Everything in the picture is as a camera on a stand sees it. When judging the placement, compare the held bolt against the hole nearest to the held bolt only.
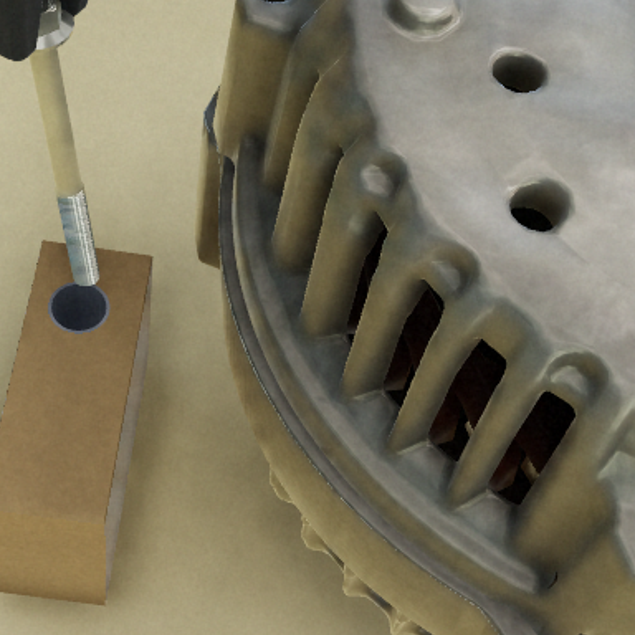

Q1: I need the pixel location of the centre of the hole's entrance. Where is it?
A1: (79, 307)

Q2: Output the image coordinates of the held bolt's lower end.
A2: (87, 278)

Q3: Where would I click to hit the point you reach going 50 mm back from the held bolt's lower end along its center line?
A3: (46, 71)

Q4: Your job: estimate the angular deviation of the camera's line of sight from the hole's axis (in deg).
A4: 31.5°

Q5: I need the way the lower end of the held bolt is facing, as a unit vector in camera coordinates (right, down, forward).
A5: [0.00, 0.59, 0.81]

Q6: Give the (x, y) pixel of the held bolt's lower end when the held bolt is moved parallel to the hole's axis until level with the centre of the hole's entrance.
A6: (87, 282)

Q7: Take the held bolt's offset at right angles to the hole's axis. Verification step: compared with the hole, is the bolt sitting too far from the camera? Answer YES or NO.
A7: YES

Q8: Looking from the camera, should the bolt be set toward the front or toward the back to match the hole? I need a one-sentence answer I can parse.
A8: It should be set toward the front.

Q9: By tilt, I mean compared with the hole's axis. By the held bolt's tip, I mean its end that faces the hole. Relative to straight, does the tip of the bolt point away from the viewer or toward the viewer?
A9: toward

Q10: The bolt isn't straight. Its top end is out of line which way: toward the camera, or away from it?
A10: away

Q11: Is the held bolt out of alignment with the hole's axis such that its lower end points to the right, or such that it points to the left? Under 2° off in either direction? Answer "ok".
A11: Right
